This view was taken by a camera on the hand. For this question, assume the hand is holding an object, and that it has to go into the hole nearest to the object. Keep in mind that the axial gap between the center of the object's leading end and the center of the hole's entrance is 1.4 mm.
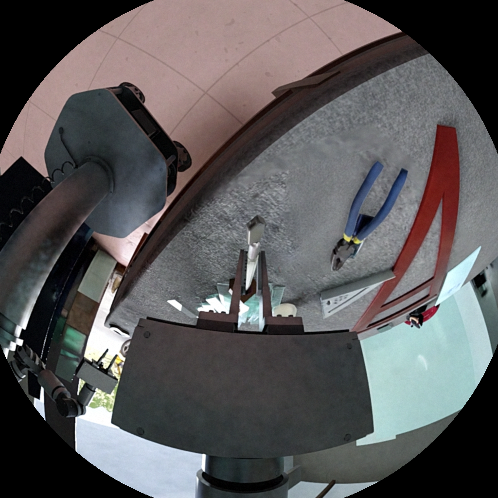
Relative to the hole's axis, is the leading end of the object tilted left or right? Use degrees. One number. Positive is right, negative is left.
5
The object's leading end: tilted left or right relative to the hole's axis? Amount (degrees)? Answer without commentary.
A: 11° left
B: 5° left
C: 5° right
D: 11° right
C
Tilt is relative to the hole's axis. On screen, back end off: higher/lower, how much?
Higher, 9°
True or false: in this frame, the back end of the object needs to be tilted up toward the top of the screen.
False
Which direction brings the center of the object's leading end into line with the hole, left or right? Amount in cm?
0.1 cm right
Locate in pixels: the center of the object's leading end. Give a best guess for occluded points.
[245, 288]
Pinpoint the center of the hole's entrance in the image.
[246, 289]
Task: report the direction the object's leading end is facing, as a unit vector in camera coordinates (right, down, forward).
[-0.07, 0.46, 0.88]
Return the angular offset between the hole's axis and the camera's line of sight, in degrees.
10
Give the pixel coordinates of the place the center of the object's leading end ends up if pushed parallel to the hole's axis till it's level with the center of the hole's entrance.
[245, 288]
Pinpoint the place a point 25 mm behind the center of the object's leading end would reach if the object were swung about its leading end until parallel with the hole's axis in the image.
[248, 286]
